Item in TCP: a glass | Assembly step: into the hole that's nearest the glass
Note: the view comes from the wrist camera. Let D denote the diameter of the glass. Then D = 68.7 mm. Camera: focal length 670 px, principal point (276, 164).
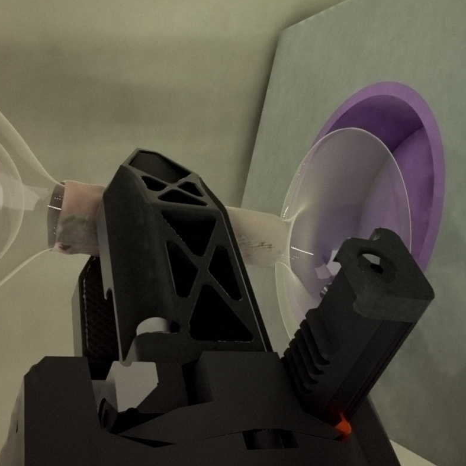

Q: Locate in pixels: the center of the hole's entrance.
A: (351, 212)
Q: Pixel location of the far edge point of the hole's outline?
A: (296, 200)
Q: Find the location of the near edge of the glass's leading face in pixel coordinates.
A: (410, 269)
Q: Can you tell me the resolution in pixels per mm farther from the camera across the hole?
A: 1.8
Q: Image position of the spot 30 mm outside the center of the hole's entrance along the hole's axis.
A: (261, 187)
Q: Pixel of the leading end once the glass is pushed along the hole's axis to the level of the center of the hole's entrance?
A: (350, 250)
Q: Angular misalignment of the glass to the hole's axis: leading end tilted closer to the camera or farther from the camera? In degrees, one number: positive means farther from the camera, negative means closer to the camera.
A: 0.5
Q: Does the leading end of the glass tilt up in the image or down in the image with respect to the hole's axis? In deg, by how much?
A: 6.2° up
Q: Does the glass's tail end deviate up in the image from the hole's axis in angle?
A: No
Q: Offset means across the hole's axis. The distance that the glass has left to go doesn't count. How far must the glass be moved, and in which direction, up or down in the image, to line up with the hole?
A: 10.9 mm up
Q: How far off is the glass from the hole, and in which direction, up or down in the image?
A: 10.9 mm down
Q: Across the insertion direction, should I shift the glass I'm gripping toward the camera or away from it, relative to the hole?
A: I should shift it away from the camera.
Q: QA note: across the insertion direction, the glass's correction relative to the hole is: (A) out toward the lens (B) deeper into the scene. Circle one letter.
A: B
